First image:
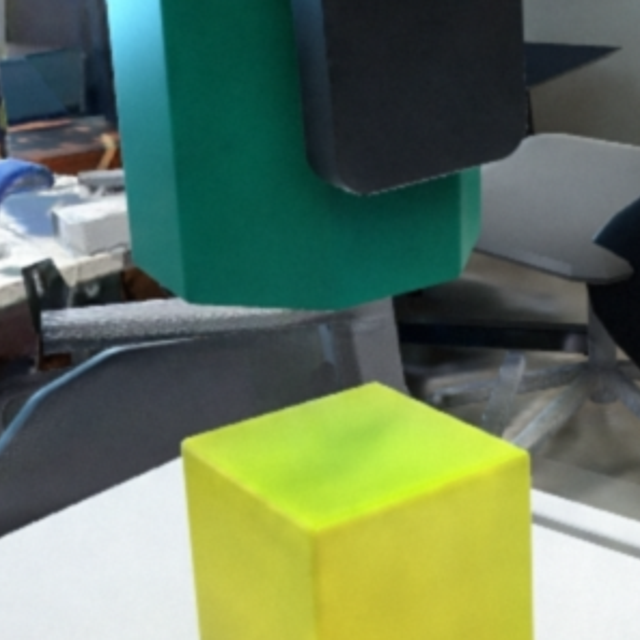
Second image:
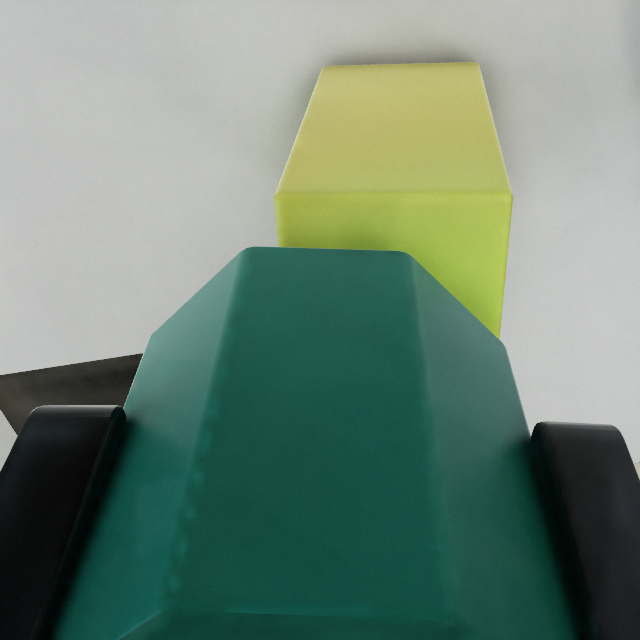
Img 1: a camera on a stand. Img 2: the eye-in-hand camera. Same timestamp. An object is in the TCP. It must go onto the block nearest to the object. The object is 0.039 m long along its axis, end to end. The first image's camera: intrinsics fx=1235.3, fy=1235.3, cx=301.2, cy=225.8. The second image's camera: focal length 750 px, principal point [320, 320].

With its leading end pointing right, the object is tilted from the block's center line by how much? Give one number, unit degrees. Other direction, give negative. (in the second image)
-4

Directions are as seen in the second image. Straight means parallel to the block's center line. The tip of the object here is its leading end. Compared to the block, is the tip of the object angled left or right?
Left.

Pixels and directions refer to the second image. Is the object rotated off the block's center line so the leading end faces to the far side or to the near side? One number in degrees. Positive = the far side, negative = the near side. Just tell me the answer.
-1
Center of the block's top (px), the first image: [349, 443]
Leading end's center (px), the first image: [310, 250]
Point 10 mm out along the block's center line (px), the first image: [344, 361]
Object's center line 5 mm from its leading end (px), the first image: [308, 208]
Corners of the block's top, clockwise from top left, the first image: [175, 437], [377, 378], [535, 450], [311, 531]
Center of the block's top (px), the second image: [391, 295]
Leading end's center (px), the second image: [328, 396]
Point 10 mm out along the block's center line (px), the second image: [388, 339]
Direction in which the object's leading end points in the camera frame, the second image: [0.03, -0.58, 0.82]
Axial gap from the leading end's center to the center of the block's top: 21.7 mm
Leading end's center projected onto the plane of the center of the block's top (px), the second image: [343, 292]
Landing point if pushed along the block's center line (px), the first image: [322, 426]
